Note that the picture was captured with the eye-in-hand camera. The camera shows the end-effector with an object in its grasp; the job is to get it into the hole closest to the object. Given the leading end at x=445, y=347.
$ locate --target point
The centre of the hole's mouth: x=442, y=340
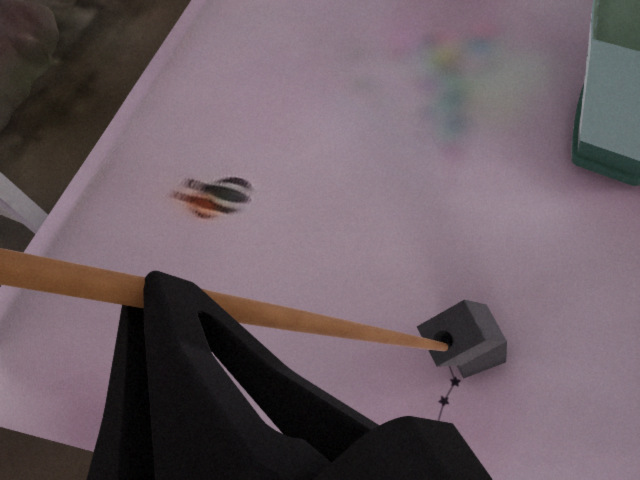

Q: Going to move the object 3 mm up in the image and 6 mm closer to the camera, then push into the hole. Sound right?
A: No. That move goes the wrong way. Tilt the object's rear end 3.2 degrees down in the image, pivoting on its leading end. Shift the object 3 mm up in the image and 6 mm farther from the camera. Then push it straight in.
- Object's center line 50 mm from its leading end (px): x=404, y=339
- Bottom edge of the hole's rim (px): x=442, y=351
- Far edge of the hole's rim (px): x=433, y=340
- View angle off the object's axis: 20.2 degrees
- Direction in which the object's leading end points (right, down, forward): [0.51, 0.20, 0.84]
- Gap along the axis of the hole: 13 mm
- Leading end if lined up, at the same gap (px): x=434, y=340
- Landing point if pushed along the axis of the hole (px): x=453, y=347
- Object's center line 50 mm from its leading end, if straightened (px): x=406, y=346
